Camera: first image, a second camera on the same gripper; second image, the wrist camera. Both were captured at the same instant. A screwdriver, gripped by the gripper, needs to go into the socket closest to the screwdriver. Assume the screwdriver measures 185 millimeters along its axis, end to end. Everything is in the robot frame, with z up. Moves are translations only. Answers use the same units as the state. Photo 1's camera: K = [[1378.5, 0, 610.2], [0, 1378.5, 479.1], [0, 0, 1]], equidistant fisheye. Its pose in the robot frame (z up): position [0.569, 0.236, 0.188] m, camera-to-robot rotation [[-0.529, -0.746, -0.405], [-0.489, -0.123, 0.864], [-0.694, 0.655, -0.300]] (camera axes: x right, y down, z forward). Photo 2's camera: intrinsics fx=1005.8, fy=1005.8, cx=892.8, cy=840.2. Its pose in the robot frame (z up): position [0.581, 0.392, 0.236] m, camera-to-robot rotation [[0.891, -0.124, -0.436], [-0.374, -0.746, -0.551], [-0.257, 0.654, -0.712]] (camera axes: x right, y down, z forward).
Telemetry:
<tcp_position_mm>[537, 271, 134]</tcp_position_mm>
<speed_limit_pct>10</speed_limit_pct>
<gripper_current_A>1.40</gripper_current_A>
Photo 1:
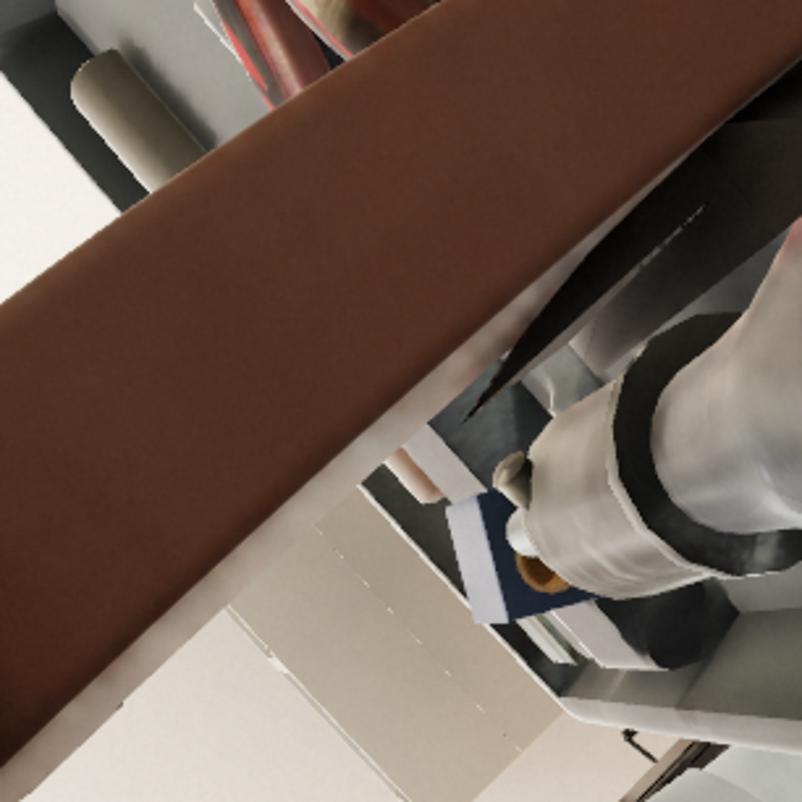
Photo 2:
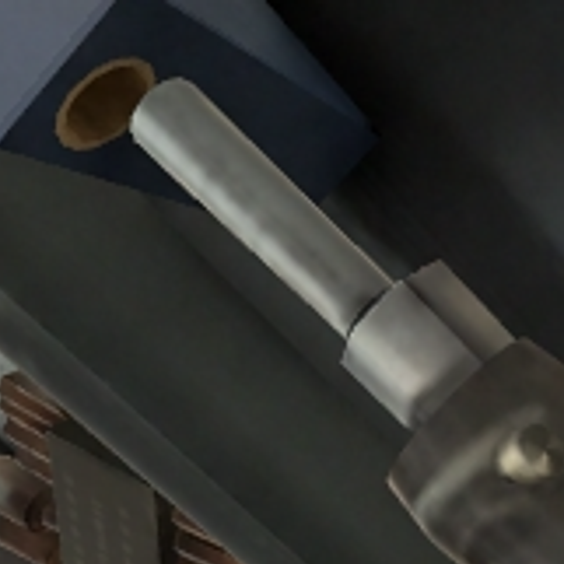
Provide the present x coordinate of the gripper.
537 mm

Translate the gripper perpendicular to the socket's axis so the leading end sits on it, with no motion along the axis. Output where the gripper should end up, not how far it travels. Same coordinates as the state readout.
[532, 269, 133]
